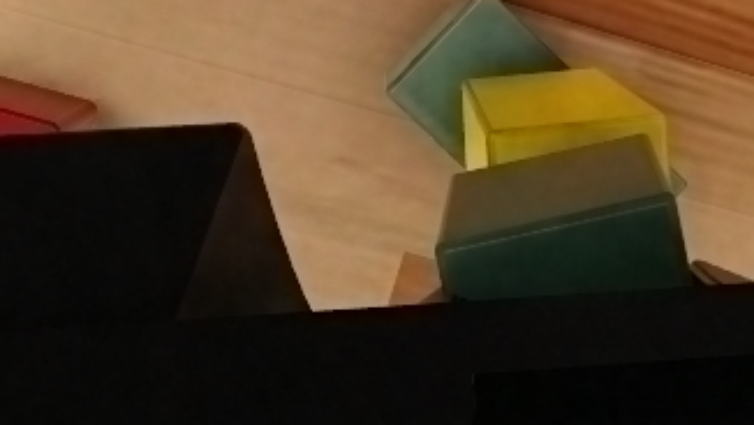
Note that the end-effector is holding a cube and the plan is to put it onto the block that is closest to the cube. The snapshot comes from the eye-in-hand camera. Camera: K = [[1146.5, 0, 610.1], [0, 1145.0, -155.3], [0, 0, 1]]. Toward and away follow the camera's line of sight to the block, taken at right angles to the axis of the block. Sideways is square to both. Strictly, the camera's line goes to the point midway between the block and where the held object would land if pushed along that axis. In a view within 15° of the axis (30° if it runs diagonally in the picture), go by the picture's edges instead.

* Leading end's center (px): (568, 249)
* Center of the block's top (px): (583, 216)
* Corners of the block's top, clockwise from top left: (485, 131), (667, 113), (679, 298), (496, 322)
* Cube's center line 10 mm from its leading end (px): (571, 276)
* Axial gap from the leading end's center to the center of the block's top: 11.8 mm
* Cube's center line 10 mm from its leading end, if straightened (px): (579, 270)
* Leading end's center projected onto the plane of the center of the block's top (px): (557, 228)
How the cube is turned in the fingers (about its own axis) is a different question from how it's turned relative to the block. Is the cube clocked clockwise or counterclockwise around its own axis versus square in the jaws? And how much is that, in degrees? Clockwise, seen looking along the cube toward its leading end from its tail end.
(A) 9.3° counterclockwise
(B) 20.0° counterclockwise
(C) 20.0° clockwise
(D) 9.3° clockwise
A
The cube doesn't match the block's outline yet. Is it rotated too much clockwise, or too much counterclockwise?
It's rotated too much counterclockwise.
